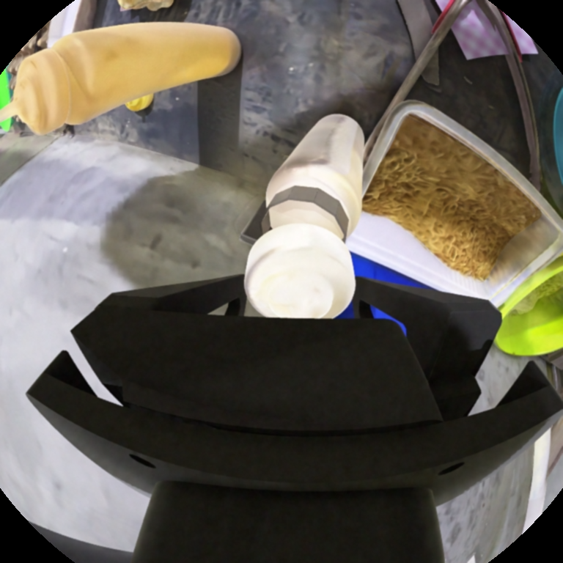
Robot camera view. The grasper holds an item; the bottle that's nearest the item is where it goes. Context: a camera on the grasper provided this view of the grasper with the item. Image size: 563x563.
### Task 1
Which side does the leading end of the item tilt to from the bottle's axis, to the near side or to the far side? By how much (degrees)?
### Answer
7 degrees to the far side
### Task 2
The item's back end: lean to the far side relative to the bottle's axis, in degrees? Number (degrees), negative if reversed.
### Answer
-7
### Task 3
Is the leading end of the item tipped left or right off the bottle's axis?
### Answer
left
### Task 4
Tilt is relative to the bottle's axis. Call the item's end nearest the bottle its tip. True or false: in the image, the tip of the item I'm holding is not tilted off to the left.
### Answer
False
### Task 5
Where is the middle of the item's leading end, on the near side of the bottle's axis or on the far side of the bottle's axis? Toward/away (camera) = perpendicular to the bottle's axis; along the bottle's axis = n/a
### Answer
far side
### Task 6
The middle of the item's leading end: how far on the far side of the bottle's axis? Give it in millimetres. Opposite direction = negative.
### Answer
3.6
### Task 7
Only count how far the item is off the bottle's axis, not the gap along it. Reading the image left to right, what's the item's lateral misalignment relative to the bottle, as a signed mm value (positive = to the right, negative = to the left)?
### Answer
+5.1 mm
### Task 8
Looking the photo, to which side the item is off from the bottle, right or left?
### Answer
Right
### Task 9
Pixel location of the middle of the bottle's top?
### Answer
[301, 236]
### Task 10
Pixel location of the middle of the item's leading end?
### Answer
[300, 268]
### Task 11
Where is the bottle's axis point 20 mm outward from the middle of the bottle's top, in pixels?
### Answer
[291, 262]
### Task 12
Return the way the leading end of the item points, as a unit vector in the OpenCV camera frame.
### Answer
[0.05, -0.73, 0.68]
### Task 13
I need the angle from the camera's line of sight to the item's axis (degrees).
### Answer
44
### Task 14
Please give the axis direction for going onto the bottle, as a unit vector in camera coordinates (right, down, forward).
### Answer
[0.29, -0.75, 0.59]
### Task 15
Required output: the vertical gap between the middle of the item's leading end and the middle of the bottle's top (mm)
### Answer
19.2
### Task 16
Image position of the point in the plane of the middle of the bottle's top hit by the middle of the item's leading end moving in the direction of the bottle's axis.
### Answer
[308, 244]
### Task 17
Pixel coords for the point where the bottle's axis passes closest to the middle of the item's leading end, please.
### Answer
[292, 260]
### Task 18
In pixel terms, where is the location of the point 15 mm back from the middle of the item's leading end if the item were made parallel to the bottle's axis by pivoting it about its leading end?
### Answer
[292, 291]
